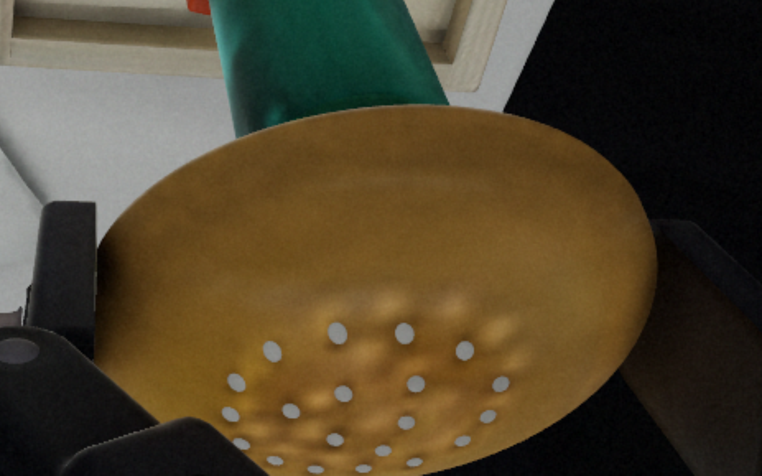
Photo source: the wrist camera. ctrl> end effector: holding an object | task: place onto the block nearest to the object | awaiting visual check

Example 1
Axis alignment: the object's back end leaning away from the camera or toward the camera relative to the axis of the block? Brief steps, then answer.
Leading end at (357, 281)
10 mm back along its center line: (371, 349)
If it were straight, that would be at (374, 339)
The difference has a component of 11.2 px away from the camera
At about 5.54 px/mm, that's 11.2 / 5.54 = 2.0 mm
Its back end leans asin(2.0 / 10) = 12° that way, so its leading end points toward the camera
=> away
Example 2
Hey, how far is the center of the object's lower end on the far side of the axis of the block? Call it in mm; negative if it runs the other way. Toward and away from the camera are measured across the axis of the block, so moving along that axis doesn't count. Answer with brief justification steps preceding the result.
Leading end at (357, 281), block at (360, 183)
Gap along the axis ≈ 14.9 mm
Pushed straight on, it lands at (336, 206)
Its miss has a component of 14.8 px away from the camera
Scale that way ≈ 5.43 px/mm
Offset = 14.8 / 5.43 = 2.7 mm
=> 2.7
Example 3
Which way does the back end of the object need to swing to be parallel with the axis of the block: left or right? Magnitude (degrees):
4° right
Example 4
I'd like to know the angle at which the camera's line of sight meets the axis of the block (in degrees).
42
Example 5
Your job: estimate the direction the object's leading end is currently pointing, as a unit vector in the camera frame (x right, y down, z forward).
[-0.05, -0.74, 0.68]
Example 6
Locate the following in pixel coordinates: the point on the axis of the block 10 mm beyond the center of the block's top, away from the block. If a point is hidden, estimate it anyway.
(376, 232)
